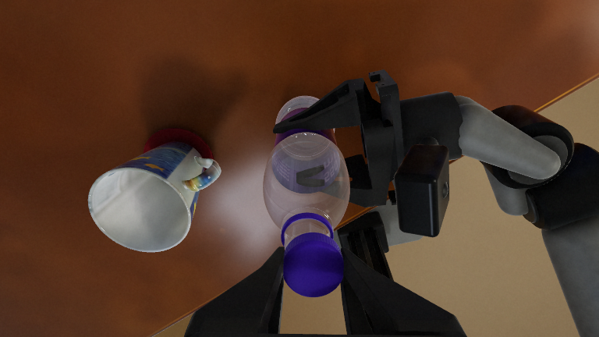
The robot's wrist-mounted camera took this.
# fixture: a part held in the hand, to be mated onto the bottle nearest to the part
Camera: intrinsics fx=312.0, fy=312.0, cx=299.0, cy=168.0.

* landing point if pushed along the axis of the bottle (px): (312, 250)
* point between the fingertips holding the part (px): (312, 257)
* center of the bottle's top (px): (307, 250)

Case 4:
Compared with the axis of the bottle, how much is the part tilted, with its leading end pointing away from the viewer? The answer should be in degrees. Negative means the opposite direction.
11.6

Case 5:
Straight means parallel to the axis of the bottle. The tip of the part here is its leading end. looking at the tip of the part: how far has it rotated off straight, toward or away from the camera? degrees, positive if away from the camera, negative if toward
+11.6°
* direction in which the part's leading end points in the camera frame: [0.00, -0.25, 0.97]

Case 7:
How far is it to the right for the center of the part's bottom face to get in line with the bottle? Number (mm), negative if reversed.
-3

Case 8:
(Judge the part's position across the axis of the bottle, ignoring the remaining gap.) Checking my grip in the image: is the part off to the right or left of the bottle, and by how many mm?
Right, 3 mm
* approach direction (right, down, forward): [0.01, -0.44, 0.90]
